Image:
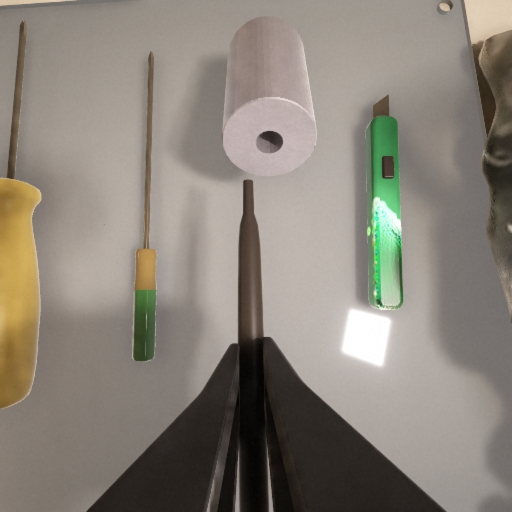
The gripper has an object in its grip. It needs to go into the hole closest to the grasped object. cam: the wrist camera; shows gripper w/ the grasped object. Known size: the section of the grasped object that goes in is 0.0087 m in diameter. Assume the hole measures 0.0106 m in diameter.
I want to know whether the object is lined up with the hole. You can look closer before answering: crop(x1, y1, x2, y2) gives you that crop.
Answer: crop(200, 130, 360, 290)
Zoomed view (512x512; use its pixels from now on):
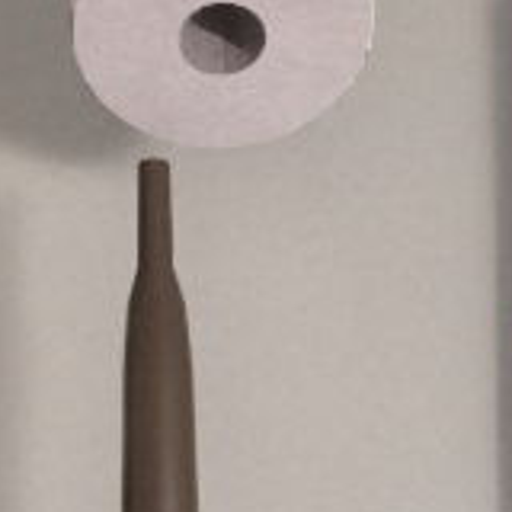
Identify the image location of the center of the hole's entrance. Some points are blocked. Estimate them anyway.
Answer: x=221, y=40
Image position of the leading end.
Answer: x=154, y=165
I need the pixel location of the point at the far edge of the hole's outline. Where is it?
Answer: x=221, y=75
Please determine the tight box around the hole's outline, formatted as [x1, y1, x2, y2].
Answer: [178, 2, 265, 74]
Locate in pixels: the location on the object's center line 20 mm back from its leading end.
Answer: x=156, y=324
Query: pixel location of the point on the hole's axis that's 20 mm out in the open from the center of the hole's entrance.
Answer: x=226, y=162
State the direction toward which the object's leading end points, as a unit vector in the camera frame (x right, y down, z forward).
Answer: [-0.02, -0.98, 0.21]
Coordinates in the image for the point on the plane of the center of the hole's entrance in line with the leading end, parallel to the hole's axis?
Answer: x=154, y=91
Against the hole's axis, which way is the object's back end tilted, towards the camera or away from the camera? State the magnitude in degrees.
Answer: 18° away
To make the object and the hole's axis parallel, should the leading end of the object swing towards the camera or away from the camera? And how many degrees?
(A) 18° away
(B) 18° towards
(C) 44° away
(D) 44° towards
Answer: A
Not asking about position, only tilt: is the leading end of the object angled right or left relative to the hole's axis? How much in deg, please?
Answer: 1° left
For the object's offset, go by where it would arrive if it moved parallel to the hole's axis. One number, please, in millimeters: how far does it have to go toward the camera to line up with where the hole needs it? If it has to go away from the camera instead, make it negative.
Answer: +8 mm
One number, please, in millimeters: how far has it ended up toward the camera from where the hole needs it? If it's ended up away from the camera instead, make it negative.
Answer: -8 mm
